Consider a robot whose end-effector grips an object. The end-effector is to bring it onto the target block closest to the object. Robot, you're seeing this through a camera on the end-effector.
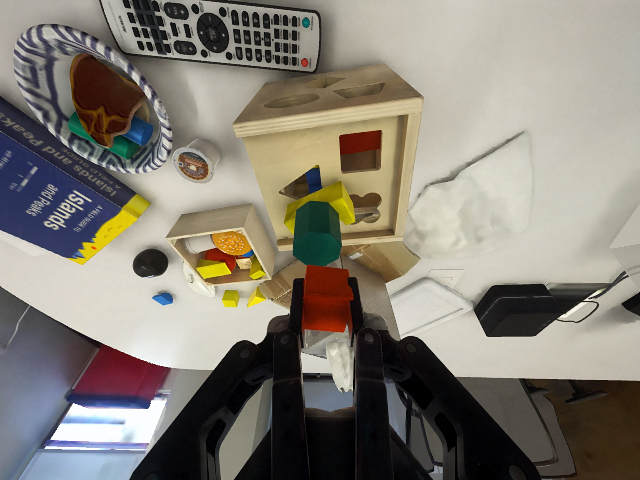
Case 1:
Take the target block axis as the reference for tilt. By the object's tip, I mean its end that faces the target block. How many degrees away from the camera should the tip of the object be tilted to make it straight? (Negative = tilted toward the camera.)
-14°
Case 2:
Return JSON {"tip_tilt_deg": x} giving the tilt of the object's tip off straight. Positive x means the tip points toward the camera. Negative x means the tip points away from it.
{"tip_tilt_deg": -14}
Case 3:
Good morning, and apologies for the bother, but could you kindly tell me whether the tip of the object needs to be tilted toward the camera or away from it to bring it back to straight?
Toward
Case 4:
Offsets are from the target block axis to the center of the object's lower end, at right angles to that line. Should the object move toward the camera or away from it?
toward
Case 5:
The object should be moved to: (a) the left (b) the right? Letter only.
a
